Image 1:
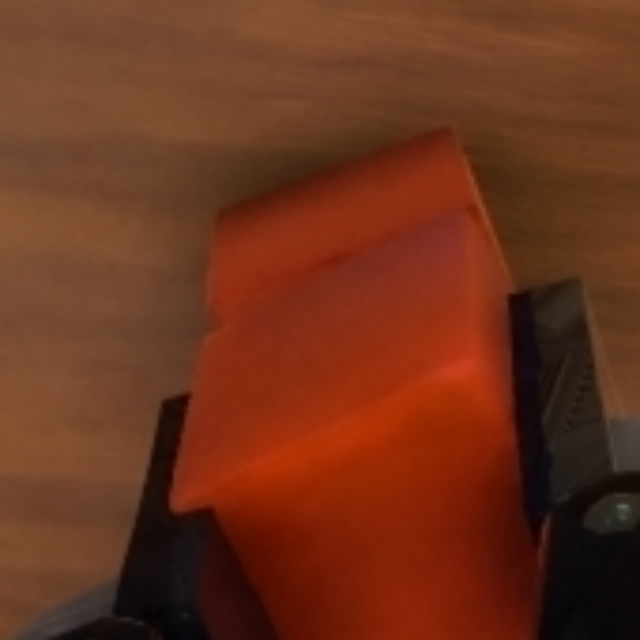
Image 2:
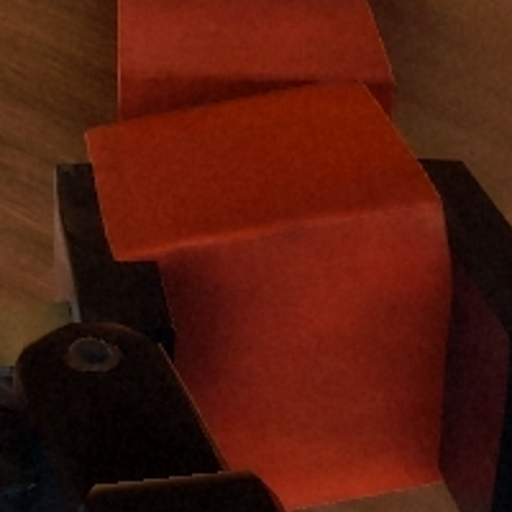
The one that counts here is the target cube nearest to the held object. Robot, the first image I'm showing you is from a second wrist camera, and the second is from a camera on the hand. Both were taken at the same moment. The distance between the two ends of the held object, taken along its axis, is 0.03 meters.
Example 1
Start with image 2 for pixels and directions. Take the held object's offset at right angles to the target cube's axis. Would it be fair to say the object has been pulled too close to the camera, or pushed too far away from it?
pushed
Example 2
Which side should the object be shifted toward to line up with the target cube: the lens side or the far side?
the lens side
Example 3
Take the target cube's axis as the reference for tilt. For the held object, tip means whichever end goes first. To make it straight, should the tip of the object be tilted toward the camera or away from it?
The tip should be tilted 3.3° toward the camera.
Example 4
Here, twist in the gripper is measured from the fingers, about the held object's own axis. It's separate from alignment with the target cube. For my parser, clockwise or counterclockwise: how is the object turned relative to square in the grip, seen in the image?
counterclockwise
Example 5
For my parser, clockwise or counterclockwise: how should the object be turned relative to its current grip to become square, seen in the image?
clockwise
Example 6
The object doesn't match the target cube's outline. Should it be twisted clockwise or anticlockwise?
clockwise
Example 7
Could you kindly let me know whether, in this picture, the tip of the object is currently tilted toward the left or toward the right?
The tip is tilted toward the left.
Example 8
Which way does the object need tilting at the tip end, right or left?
Right
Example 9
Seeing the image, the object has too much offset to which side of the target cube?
The left
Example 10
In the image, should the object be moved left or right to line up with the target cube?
Right
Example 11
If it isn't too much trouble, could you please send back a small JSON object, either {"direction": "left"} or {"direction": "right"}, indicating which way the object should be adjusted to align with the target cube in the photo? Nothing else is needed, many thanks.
{"direction": "right"}
